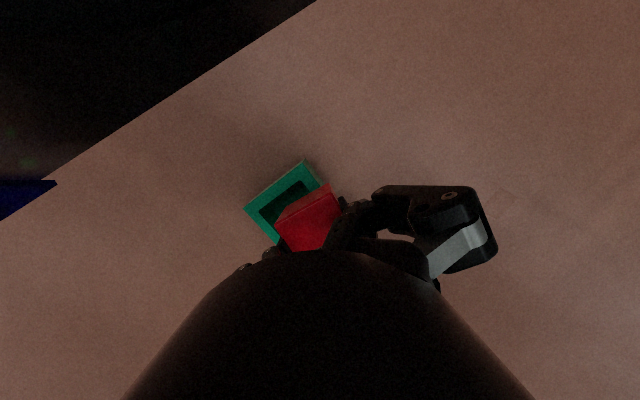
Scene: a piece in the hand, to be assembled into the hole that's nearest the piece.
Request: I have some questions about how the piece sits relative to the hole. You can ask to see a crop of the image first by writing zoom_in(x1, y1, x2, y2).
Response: zoom_in(220, 120, 410, 310)
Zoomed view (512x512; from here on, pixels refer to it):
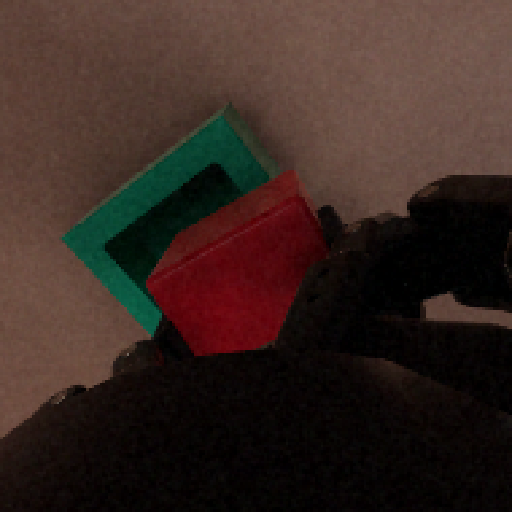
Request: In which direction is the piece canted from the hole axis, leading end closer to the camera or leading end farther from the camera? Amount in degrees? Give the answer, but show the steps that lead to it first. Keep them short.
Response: If it were straight, the piece would be seen about 23° from end-on
It's seen about 18° from end-on
Its tail end leans 23 - 18 = 5° closer to the camera, so its leading end points farther from the camera
=> Farther, 5 deg
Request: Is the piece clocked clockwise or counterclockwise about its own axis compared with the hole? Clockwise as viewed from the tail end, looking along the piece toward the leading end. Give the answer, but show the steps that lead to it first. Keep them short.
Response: Across its leading end, its midline runs from [210, 289] to [326, 225]
Matched to the hole, that would run from [214, 295] to [322, 218]
So it's rolled about 6° clockwise
=> Clockwise
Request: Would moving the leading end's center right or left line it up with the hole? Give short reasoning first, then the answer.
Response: Leading end at [267, 257], hole at [204, 259]
Gap along the axis ≈ 4.4 mm
Pushed straight in, it lands at [267, 253]
Its miss has a component of 61.3 px right
Scale that way ≈ 2.72 px/mm
Offset = 61.3 / 2.72 = 22.5 mm
=> Left
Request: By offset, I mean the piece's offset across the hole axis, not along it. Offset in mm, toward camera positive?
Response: 6.9 mm
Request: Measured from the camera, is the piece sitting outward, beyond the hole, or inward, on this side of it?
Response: Inward
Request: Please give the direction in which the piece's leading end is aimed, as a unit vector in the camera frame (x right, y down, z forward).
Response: [0.01, -0.23, 0.97]
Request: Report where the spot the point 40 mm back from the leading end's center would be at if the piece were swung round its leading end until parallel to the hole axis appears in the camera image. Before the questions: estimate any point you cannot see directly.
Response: [265, 312]
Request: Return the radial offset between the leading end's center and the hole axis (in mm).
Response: 23.6 mm
